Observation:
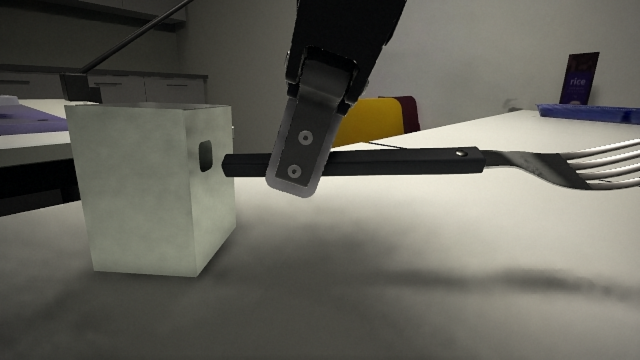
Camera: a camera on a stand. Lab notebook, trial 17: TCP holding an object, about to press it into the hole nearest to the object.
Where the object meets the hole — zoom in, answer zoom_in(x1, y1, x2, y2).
zoom_in(180, 120, 280, 220)
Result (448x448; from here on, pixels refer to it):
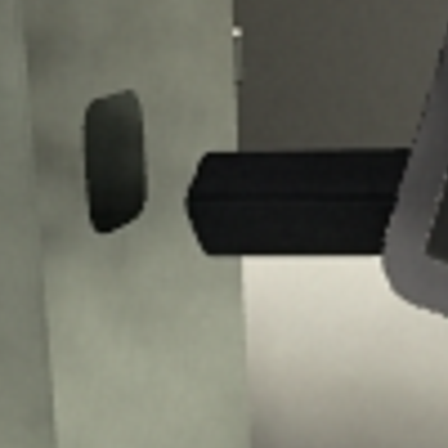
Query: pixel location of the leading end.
(201, 205)
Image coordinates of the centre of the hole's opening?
(116, 161)
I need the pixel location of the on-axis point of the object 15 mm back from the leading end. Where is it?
(349, 201)
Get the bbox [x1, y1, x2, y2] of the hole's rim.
[83, 90, 146, 233]
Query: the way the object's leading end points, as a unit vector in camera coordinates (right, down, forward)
[-1.00, 0.02, 0.05]
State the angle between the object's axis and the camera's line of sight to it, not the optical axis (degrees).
70°
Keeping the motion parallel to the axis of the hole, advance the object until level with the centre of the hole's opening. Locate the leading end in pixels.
(138, 202)
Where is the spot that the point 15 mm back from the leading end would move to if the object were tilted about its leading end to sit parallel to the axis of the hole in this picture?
(349, 212)
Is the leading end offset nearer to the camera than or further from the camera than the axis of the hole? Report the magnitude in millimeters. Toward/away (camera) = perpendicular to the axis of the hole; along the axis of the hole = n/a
Further, 5.6 mm
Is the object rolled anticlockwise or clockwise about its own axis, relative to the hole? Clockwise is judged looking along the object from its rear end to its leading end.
Anticlockwise
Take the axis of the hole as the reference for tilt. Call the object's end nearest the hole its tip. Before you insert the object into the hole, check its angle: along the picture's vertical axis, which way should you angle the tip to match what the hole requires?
Up
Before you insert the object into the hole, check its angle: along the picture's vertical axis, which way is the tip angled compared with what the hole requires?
Down
